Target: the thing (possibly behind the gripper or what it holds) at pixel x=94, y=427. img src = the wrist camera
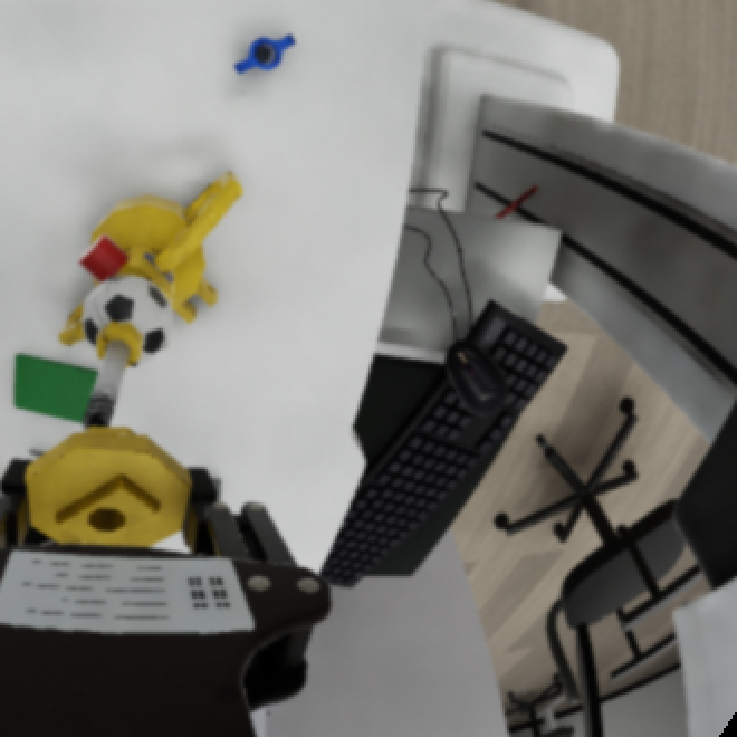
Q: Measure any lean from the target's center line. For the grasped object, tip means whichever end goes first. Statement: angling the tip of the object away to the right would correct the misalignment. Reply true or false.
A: true
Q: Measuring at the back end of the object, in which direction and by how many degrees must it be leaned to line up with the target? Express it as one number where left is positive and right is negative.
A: +9°
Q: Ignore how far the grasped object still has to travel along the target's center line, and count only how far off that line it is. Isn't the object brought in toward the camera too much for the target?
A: Yes
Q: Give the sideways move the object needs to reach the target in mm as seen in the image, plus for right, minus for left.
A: -7 mm
